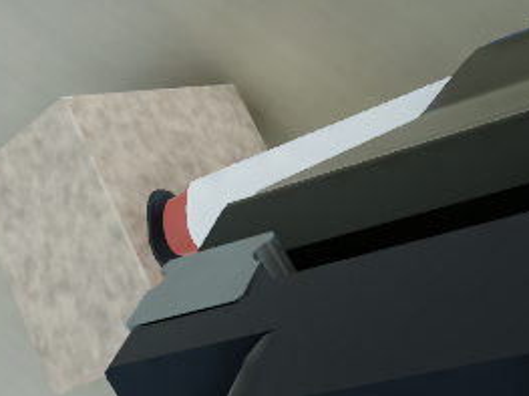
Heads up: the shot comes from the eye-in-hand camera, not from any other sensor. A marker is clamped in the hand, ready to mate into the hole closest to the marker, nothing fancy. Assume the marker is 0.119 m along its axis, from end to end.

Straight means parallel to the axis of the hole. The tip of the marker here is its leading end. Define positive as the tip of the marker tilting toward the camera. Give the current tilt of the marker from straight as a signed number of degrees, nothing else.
3
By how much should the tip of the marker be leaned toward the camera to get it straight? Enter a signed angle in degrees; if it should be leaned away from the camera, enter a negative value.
-3°
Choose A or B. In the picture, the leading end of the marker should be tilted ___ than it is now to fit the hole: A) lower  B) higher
A
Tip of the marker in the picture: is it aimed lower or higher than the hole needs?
higher
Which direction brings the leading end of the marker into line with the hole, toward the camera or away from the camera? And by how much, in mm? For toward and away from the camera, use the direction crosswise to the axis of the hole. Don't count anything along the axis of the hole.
6.3 mm away
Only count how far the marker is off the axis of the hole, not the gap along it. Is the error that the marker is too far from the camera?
No
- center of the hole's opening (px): [179, 235]
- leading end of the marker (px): [177, 229]
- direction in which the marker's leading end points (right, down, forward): [-0.83, 0.42, 0.38]
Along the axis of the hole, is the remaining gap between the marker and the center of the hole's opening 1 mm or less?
no
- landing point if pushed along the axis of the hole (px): [157, 243]
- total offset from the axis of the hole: 6.3 mm
